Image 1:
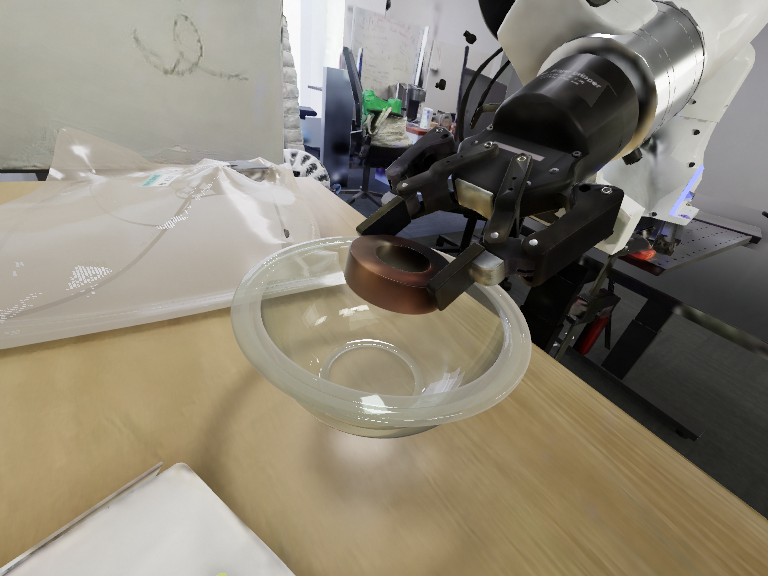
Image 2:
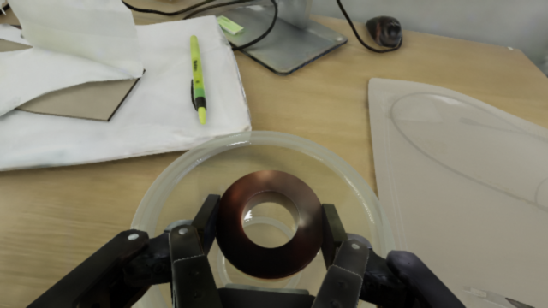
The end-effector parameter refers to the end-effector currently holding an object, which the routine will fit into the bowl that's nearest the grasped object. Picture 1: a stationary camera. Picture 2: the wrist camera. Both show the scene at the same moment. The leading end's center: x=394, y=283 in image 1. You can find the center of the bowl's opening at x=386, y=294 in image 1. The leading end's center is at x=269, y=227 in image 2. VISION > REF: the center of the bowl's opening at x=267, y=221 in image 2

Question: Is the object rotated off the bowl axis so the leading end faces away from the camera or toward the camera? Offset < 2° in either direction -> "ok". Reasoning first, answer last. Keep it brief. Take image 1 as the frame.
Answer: If it were straight, the object would be seen about 59° from end-on
It's seen about 62° from end-on
Its back end leans 62 - 59 = 3° away from the camera, so its leading end points toward the camera
=> toward

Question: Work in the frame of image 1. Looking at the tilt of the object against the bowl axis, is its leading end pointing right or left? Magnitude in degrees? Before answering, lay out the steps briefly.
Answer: Leading end at x=394, y=283
10 mm back along its center line: x=399, y=269
If it were straight, that would be at x=397, y=269
The difference has a component of 1.7 px right
At about 1.62 px/mm, that's 1.7 / 1.62 = 1.0 mm
Its back end leans asin(1.0 / 10) = 6° that way, so its leading end points left
=> 6° left

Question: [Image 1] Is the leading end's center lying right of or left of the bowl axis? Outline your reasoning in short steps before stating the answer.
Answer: Leading end at x=394, y=283, bowl at x=386, y=294
Gap along the axis ≈ 5.9 mm
Pushed straight in, it lands at x=393, y=291
Its miss has a component of 6.4 px right
Scale that way ≈ 1.57 px/mm
Offset = 6.4 / 1.57 = 4.1 mm
=> right

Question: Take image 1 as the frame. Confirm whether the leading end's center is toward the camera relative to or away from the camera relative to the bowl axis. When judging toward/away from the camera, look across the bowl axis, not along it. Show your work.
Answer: Image 1: leading end at x=394, y=283, bowl at x=386, y=294
Image 2: leading end at x=269, y=227, bowl at x=267, y=221
Let g be the gap along the axis, d the offset away from image 1's camera, and s the offset to the right in image 1
s ≈ 4.1 mm
In image 1 it looks 7.7 mm out along the axis: 0.84 g + 0.55 d - 0.01 s = 7.7
In image 2 it looks -3.2 mm out along the axis: 0.42 g - 0.55 d - 0.73 s = -3.2
Solving: g = 6.0 mm, d = 4.9 mm
=> away
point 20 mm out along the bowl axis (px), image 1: x=391, y=266
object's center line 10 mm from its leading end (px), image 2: x=269, y=222
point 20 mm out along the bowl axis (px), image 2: x=270, y=208
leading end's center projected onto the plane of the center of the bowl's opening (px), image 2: x=268, y=230
